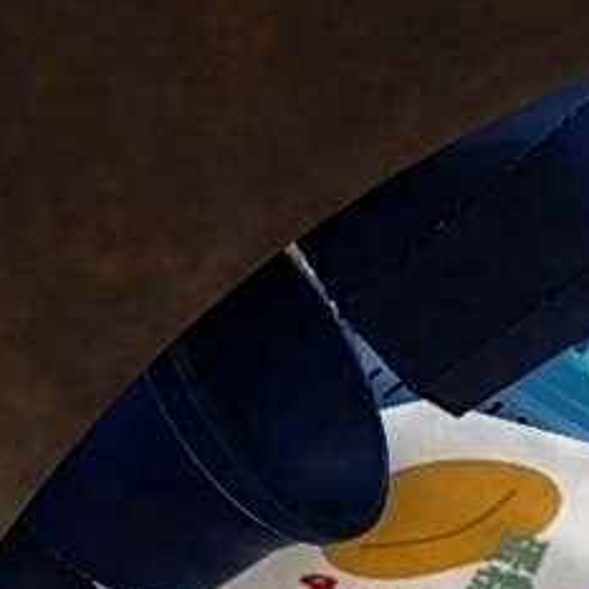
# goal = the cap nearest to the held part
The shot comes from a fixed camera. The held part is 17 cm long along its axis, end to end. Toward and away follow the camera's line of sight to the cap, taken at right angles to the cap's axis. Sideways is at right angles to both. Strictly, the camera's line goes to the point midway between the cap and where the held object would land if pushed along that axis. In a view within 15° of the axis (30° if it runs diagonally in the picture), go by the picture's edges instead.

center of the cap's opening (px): (298, 369)
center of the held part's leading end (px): (372, 263)
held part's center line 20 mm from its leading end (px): (525, 131)
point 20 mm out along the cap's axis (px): (431, 294)
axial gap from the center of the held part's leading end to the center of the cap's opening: 15.4 mm
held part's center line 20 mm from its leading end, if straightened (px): (537, 159)
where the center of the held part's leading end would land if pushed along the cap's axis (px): (271, 326)

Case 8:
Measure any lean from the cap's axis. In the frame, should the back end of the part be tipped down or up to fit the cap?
down

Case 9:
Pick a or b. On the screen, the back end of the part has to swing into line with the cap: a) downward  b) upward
a
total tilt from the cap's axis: 8°
